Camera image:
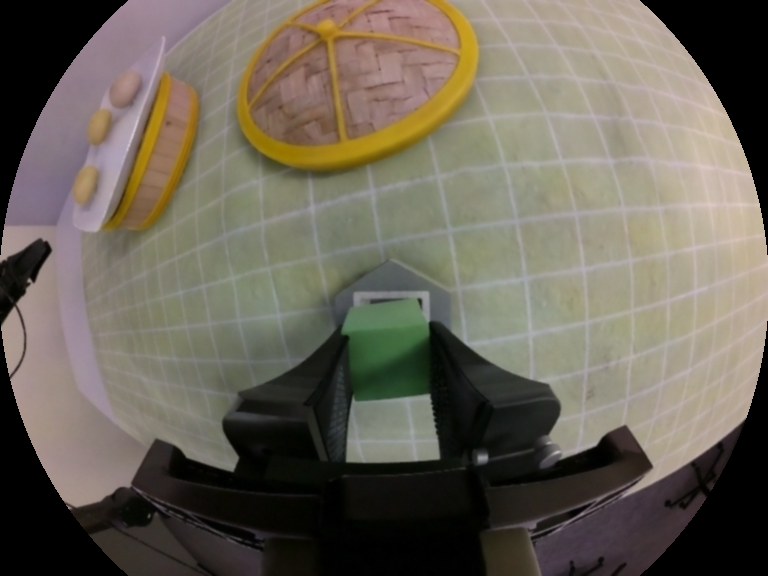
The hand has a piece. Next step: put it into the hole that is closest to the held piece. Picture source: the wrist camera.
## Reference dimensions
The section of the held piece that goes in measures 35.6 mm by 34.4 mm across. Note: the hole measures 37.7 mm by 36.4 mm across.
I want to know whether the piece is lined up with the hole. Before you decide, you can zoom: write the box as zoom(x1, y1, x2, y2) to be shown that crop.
zoom(320, 250, 450, 380)
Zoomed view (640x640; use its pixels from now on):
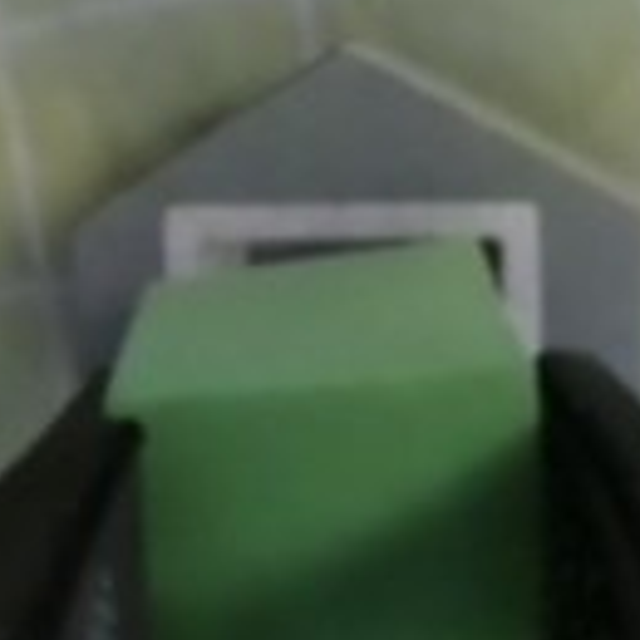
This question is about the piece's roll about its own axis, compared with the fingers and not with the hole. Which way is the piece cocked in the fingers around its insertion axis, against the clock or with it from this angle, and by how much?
Against the clock, 7°
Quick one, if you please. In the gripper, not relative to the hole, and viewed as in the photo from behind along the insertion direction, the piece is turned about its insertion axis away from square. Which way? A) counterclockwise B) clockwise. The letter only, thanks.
A
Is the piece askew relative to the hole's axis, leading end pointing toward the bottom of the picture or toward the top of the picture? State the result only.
Up
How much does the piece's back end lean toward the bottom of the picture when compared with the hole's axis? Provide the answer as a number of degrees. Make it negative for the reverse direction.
7
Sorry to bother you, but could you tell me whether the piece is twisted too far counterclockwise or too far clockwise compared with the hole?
Counterclockwise
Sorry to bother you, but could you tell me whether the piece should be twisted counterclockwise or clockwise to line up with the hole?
Clockwise
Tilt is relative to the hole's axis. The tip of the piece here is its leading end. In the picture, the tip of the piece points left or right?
left
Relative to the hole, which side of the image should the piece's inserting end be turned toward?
Right
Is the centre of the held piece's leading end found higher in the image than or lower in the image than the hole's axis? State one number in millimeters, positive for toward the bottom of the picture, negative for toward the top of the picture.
-2.1
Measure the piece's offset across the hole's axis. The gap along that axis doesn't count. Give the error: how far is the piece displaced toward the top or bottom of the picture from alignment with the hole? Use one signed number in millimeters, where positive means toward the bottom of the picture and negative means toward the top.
-2.1 mm
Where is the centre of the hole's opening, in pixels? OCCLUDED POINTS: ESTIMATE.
[350, 388]
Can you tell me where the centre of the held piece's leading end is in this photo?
[330, 407]
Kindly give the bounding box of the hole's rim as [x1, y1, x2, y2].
[192, 236, 508, 535]
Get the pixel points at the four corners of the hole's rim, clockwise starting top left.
[192, 239], [504, 236], [508, 535], [208, 524]
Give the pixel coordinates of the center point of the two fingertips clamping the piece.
[331, 441]
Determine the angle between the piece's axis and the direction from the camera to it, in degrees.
23
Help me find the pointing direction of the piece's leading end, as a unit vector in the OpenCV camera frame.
[-0.02, -0.23, 0.97]
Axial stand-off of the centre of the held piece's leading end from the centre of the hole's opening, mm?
16.3 mm
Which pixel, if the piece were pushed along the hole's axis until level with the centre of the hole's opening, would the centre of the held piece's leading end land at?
[360, 372]
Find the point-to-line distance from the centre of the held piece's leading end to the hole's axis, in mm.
2.4
